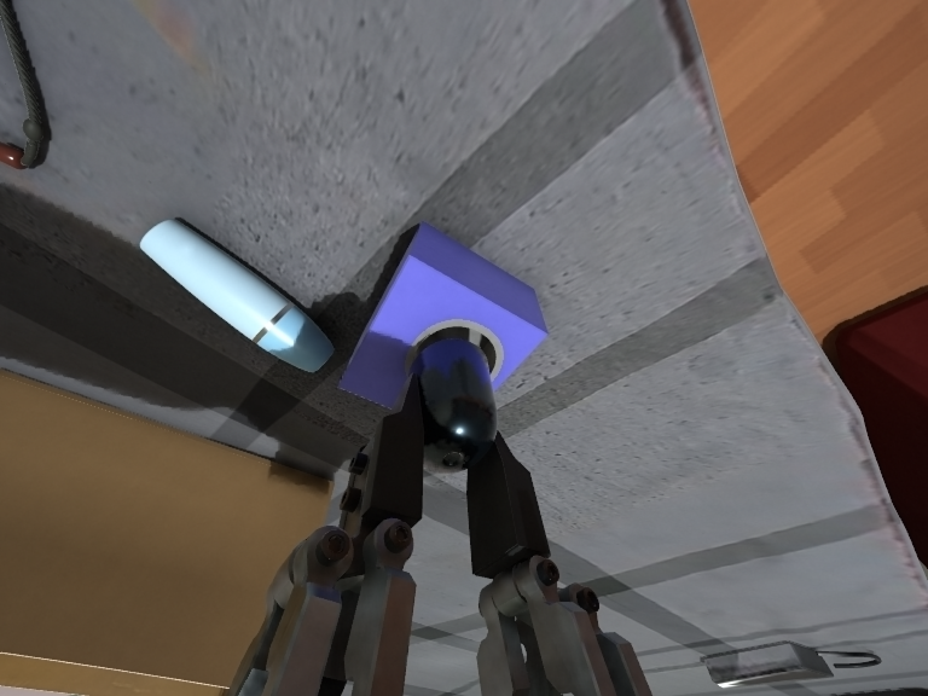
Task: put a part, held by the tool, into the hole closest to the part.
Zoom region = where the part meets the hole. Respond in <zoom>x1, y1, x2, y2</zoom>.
<zoom>330, 270, 540, 480</zoom>
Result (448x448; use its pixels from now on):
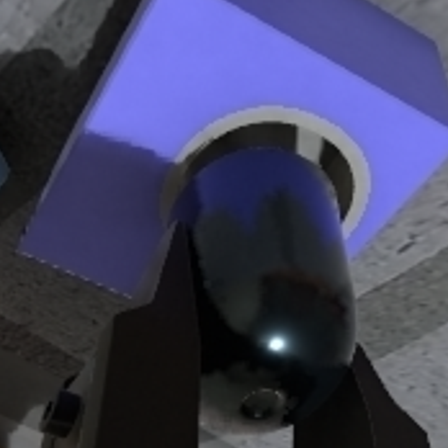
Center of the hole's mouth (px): (263, 201)
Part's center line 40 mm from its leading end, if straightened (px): (235, 393)
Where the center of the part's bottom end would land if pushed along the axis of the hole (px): (253, 196)
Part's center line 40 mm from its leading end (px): (261, 395)
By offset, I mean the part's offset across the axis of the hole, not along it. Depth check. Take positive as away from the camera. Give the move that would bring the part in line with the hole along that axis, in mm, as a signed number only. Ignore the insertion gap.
+1.3
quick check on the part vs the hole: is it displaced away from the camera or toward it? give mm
toward the camera, 1.3 mm
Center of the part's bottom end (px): (250, 221)
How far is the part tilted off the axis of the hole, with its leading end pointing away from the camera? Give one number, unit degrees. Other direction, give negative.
-1
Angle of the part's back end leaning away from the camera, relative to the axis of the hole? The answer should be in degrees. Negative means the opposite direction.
1
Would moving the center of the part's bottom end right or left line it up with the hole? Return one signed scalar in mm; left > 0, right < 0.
-2.2
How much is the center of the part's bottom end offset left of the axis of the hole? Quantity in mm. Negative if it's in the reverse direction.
2.2
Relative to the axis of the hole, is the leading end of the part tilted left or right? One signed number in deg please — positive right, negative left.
-6
